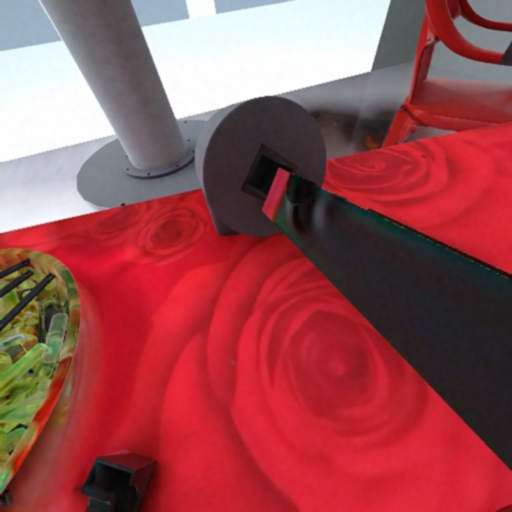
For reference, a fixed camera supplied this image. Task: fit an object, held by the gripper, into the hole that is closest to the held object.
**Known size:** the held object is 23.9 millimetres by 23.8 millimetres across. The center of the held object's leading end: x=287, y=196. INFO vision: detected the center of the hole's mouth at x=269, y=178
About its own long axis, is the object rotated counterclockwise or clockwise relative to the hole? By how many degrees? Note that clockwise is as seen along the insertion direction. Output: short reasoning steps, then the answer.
Across its leading end, its midline runs from x=279, y=215 to x=296, y=175
Matched to the hole, that would run from x=277, y=214 to x=298, y=176
So it's rolled about 7° counterclockwise
Answer: 7 deg counterclockwise

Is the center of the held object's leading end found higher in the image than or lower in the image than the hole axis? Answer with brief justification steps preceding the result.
Leading end at x=287, y=196, hole at x=269, y=178
Gap along the axis ≈ 29.3 mm
Pushed straight in, it lands at x=268, y=183
Its miss has a component of 5.3 px toward the bottom of the picture
Scale that way ≈ 1.57 px/mm
Offset = 5.3 / 1.57 = 3.4 mm
Answer: Lower

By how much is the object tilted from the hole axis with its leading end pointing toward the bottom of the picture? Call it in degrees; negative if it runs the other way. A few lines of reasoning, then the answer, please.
Leading end at x=287, y=196
50 mm back along its center line: x=346, y=236
If it were straight, that would be at x=347, y=234
The difference has a component of 2.2 px toward the bottom of the picture
At about 2.8 px/mm, that's 2.2 / 2.8 = 0.8 mm
Its tail end leans asin(0.8 / 50) = 1° that way, so its leading end points toward the top of the picture
Answer: -1
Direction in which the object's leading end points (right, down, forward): [-0.32, -0.53, 0.78]
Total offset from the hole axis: 3.5 mm
